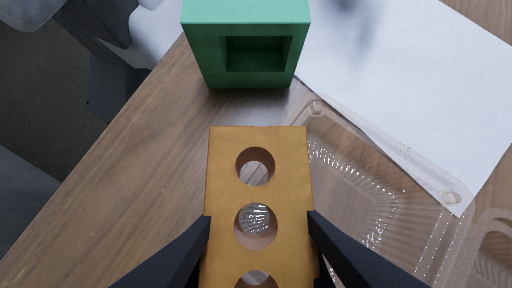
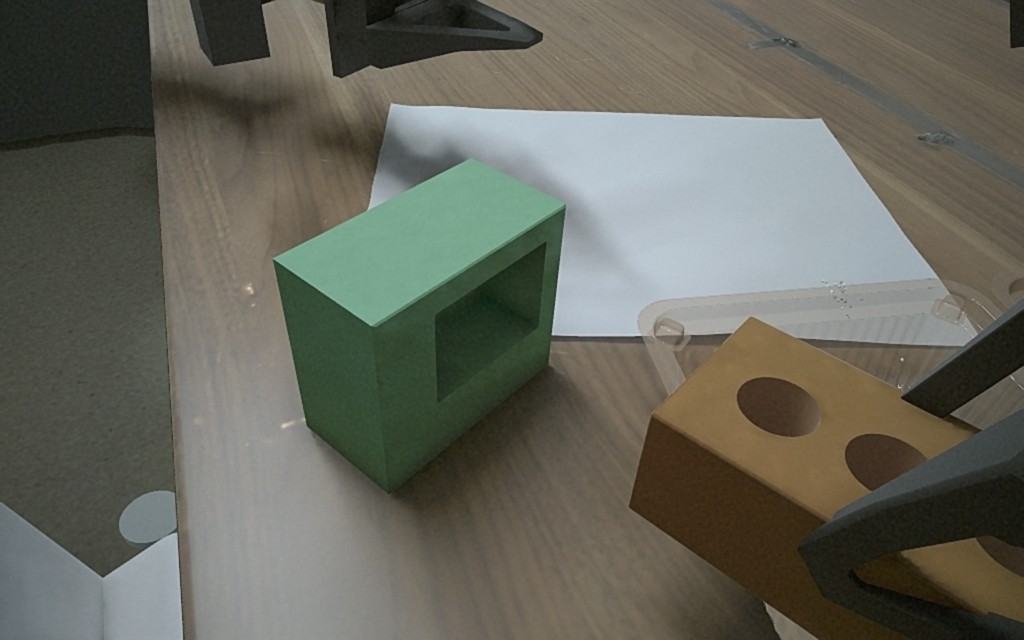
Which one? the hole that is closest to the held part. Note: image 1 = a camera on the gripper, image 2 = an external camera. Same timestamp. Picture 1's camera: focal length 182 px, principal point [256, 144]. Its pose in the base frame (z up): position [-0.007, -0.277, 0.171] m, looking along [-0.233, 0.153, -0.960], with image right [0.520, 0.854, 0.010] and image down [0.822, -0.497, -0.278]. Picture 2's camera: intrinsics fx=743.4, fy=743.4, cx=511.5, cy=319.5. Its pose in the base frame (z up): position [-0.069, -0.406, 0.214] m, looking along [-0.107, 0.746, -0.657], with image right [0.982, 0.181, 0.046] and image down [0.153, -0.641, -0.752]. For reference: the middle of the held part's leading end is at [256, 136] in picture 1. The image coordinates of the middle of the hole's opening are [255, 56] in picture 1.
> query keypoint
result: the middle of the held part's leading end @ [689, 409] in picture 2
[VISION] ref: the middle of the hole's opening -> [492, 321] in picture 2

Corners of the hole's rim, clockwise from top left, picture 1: [218, 35], [293, 35], [284, 71], [226, 72]
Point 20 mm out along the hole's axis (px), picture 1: [255, 76]
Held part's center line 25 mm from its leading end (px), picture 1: [257, 175]
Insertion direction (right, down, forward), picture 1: [-0.02, -0.96, 0.28]
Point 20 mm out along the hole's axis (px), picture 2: [537, 349]
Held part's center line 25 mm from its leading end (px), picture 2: [770, 457]
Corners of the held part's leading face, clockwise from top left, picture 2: [649, 412], [750, 314], [719, 407], [626, 508]
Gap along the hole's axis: 74.5 mm
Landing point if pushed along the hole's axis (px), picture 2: [492, 293]
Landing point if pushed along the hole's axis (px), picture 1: [255, 43]

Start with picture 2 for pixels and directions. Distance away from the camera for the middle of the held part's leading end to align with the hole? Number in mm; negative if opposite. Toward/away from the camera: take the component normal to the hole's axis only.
9.7

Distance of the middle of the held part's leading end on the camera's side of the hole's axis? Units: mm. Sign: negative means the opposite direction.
9.7

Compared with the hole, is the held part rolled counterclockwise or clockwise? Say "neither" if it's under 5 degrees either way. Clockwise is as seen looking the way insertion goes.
neither

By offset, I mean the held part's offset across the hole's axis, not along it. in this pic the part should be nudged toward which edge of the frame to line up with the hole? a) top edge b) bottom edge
b

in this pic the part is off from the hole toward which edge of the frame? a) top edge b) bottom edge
a

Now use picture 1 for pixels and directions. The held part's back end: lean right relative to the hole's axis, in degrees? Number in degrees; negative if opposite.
0

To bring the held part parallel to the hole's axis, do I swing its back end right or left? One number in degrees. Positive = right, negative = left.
0
